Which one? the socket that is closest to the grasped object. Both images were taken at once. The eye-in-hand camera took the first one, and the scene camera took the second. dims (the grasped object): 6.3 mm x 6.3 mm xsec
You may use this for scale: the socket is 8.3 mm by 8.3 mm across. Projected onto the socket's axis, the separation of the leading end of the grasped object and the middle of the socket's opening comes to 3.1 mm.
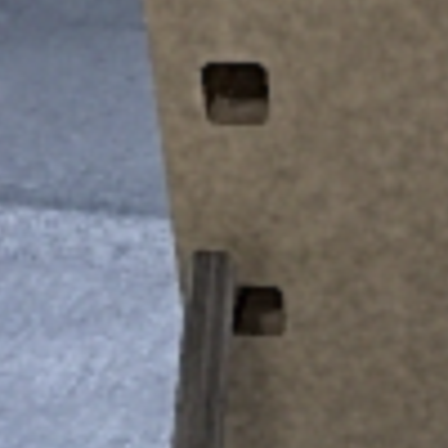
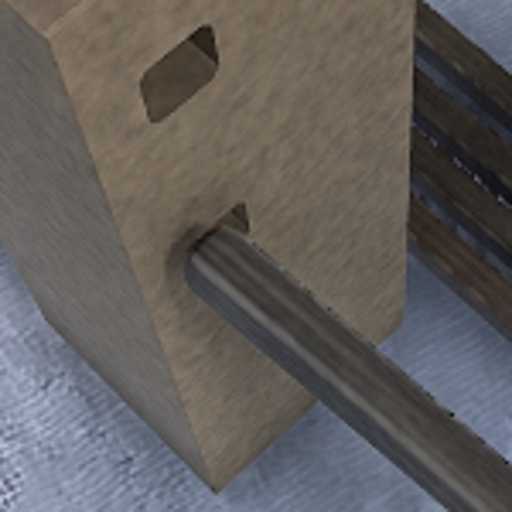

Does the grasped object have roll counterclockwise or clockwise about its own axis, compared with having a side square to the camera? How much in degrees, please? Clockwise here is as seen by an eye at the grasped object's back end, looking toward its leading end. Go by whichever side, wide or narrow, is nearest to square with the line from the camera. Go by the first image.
Unclear from this view: somewhere between 12.0 degrees clockwise and 16.0 degrees counterclockwise. I'd look again from closer, or from another side.

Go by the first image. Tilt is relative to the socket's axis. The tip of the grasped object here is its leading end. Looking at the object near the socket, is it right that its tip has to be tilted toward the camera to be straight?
No

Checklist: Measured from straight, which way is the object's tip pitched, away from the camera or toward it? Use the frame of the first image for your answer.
The tip is pitched 12.1° toward the camera.

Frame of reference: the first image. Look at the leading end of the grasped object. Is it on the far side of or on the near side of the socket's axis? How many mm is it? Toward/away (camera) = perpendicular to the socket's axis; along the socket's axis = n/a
7.4 mm to the near side

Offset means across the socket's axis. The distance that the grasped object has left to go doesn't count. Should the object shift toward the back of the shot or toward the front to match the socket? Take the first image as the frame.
Toward the back

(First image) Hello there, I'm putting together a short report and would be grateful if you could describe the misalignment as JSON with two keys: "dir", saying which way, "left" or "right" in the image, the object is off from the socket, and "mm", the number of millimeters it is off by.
{"dir": "left", "mm": 7.7}

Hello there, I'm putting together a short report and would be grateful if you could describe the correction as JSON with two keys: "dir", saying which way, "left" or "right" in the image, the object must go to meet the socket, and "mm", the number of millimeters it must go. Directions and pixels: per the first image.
{"dir": "right", "mm": 7.7}

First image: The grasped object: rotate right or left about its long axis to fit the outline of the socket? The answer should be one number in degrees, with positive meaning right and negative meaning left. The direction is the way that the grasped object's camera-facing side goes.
-10.3
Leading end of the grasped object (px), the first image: (212, 260)
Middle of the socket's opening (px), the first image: (255, 310)
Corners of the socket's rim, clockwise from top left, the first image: (222, 283), (283, 286), (286, 337), (228, 334)
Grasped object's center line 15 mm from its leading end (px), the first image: (205, 348)
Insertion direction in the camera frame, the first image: [0.20, -0.64, 0.74]
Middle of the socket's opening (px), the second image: (219, 240)
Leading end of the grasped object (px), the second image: (197, 244)
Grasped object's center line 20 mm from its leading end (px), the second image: (350, 376)
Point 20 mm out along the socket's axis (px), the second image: (350, 364)
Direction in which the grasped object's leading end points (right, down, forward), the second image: [-0.76, -0.65, 0.02]
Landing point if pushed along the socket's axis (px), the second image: (176, 224)
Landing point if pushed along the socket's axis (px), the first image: (217, 248)
